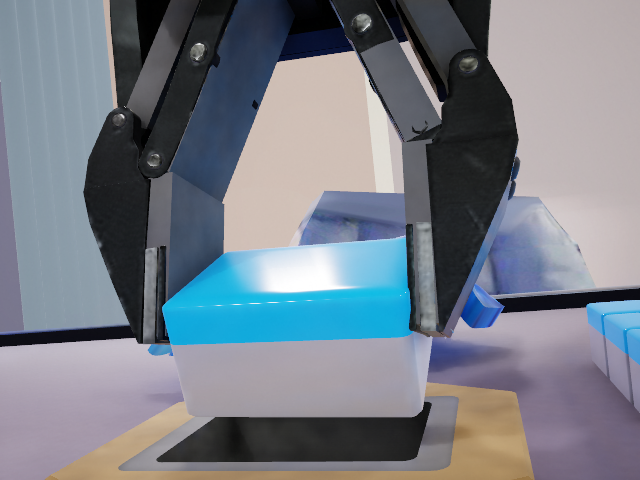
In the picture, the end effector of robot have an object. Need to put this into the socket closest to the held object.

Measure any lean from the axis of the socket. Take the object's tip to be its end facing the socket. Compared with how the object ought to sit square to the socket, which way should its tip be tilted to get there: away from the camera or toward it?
Toward it
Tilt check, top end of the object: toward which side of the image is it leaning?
Left
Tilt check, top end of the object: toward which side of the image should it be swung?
Right
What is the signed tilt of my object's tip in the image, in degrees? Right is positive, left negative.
4°
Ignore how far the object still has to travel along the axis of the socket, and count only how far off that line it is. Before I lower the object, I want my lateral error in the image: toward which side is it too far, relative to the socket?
The right.
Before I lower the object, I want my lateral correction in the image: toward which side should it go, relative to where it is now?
The left.
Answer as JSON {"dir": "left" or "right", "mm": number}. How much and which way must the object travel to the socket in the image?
{"dir": "left", "mm": 4.3}
